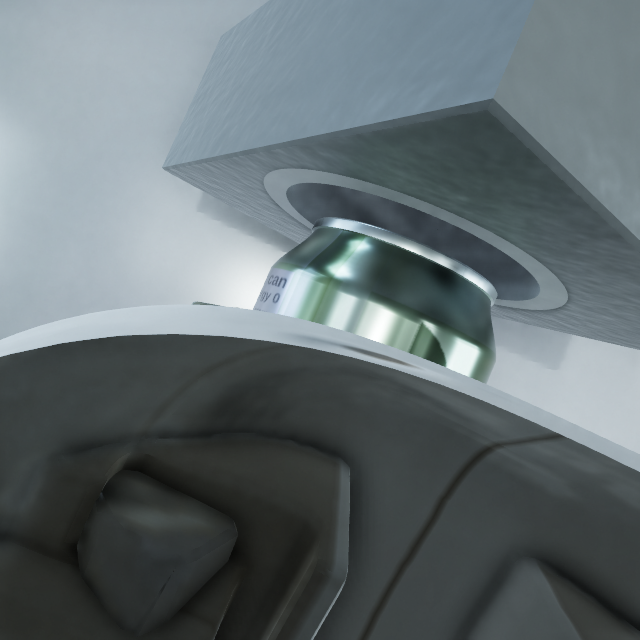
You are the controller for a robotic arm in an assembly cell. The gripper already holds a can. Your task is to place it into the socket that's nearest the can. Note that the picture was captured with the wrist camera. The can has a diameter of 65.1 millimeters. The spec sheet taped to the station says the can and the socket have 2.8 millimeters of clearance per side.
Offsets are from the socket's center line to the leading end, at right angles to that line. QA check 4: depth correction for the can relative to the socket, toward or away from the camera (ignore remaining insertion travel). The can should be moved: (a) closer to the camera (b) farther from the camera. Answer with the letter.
a

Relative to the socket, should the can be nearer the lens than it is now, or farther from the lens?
Nearer

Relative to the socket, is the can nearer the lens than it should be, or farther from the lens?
Farther
